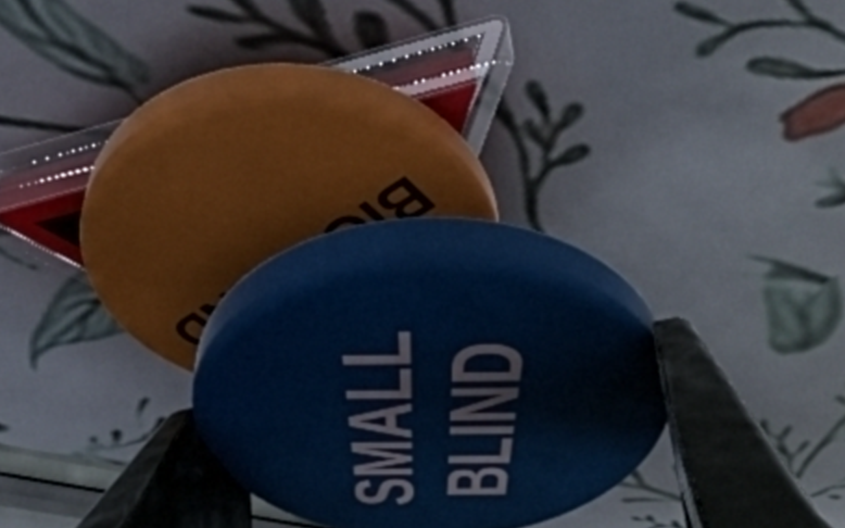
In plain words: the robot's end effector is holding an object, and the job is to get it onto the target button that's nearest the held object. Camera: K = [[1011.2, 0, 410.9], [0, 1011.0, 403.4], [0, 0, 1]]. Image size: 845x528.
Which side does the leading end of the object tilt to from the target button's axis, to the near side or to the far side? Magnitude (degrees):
near side, 1°
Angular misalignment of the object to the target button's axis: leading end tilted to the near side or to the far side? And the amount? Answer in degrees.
near side, 1°
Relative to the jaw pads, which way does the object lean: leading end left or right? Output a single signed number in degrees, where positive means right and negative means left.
0
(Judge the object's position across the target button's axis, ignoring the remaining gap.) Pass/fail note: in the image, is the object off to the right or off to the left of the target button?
Off to the right
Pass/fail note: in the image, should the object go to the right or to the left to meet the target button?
To the left
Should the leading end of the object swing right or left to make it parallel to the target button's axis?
left
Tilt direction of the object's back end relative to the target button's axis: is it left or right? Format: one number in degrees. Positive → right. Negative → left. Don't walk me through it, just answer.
-2
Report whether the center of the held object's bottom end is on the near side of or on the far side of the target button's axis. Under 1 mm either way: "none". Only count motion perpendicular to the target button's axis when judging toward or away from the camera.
near side
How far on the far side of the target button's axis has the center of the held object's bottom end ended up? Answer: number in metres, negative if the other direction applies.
-0.0015
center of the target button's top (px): (294, 270)
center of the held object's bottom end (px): (430, 383)
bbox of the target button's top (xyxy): [79, 95, 501, 397]
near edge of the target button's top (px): (279, 92)
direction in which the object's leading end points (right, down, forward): [0.00, -0.81, 0.59]
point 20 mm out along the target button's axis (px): (288, 405)
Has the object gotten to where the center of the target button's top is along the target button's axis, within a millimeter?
no
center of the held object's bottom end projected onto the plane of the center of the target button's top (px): (422, 261)
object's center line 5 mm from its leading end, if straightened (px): (432, 421)
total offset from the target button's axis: 0.0151 m
